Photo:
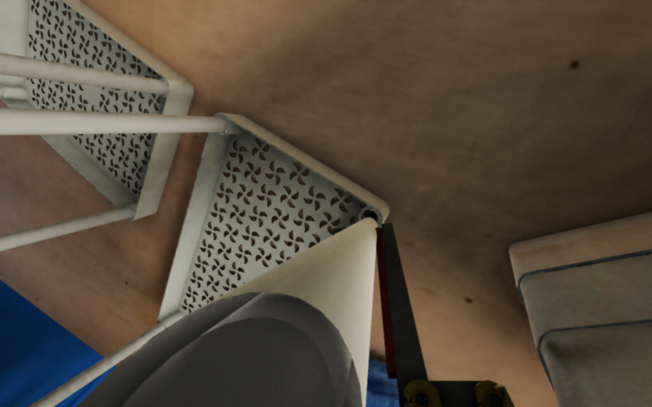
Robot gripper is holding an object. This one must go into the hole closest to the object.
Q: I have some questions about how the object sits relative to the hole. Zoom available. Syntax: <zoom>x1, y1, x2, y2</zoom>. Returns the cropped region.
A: <zoom>330, 170, 430, 270</zoom>
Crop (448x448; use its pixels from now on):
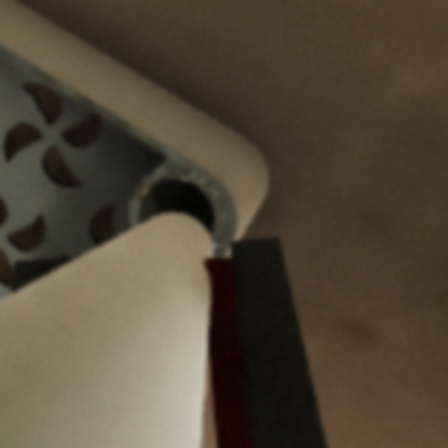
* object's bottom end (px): (173, 251)
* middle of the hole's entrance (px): (175, 216)
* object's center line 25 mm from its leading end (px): (167, 260)
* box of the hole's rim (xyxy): [138, 179, 213, 253]
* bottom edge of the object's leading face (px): (171, 290)
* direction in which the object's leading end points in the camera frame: [0.17, 0.02, 0.98]
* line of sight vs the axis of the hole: 23°
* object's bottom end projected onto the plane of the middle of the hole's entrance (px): (191, 232)
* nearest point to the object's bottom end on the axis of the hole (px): (156, 234)
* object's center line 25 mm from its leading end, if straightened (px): (122, 304)
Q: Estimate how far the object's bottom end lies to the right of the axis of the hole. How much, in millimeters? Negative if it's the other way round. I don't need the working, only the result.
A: +2.7
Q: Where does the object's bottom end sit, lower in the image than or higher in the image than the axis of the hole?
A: lower
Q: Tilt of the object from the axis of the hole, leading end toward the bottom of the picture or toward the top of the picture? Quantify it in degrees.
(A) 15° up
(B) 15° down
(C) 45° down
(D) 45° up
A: B
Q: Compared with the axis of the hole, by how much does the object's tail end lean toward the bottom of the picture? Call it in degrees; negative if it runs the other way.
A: -15
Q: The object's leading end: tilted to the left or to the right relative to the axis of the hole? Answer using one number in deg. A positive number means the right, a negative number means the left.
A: -13
